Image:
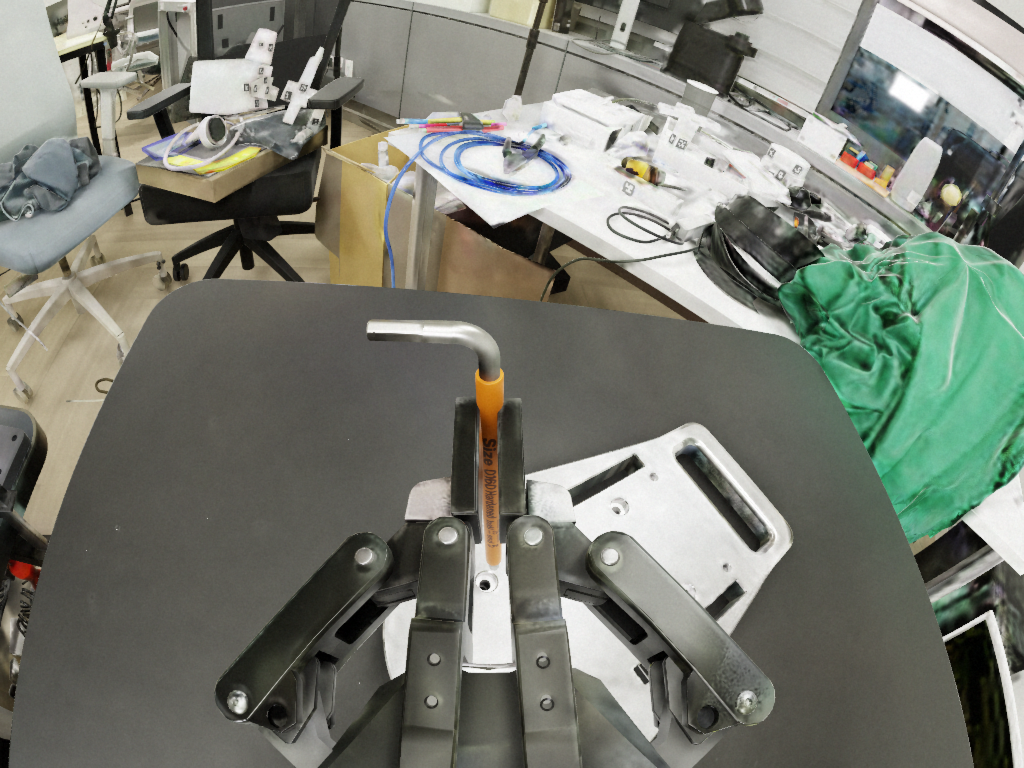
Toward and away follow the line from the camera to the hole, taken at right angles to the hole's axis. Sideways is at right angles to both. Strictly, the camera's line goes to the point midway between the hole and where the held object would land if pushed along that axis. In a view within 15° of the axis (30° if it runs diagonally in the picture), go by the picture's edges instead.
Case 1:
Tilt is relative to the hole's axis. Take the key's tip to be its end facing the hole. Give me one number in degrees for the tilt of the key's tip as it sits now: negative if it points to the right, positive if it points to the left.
-10°
